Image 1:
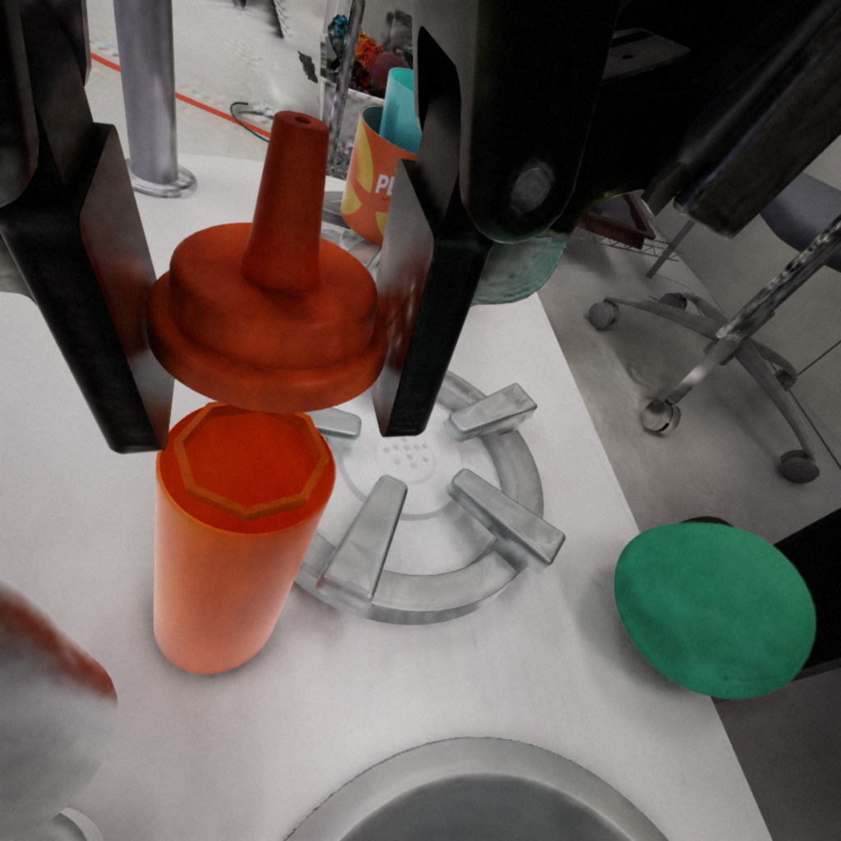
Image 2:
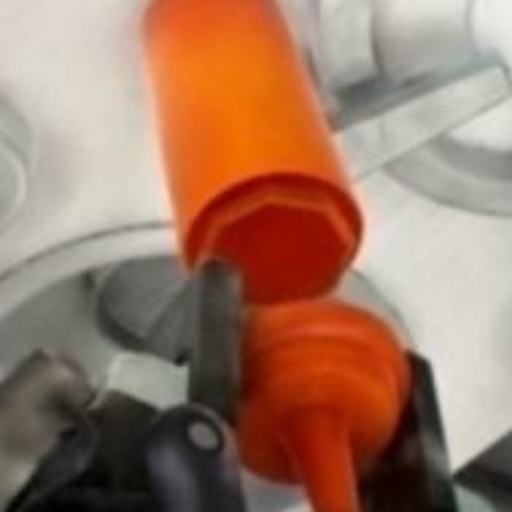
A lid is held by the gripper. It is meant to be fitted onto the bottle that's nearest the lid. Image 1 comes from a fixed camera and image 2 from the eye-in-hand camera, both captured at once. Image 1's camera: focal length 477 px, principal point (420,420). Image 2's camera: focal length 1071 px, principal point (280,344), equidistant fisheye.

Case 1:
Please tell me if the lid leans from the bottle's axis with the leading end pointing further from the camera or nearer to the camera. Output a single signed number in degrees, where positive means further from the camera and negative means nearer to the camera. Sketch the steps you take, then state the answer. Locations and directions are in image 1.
If it were straight, the lid would be seen about 49° from end-on
It's seen about 52° from end-on
Its back end leans 52 - 49 = 3° further from the camera, so its leading end points nearer to the camera
Answer: -3
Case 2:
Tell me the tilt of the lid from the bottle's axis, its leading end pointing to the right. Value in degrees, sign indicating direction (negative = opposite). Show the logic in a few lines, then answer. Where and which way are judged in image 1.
Leading end at (275,336)
30 mm back along its center line: (286,126)
If it were straight, that would be at (303,136)
The difference has a component of 18.1 px to the left
At about 9.46 px/mm, that's 18.1 / 9.46 = 1.9 mm
Its back end leans asin(1.9 / 30) = 4° that way, so its leading end points to the right
Answer: 4
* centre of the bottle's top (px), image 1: (256,448)
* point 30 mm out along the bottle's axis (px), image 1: (270,335)
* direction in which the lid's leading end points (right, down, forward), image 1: [-0.25, 0.68, 0.69]
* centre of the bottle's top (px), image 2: (278,257)
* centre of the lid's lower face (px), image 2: (302,378)
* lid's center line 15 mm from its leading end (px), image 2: (314,444)
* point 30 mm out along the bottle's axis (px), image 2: (299,378)
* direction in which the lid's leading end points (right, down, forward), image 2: [-0.11, -0.66, 0.74]
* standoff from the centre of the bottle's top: 29.9 mm
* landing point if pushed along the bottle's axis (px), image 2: (281,259)
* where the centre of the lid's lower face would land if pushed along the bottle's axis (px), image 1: (259,448)
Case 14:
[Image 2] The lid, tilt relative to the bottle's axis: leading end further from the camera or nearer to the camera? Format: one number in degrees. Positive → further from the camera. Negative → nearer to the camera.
5
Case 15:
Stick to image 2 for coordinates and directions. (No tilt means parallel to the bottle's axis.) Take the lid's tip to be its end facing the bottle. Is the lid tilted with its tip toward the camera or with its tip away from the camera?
It's tilted 5° with its tip away from the camera.
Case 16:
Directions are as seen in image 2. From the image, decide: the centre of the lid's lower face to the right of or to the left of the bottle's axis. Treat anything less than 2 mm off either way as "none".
none
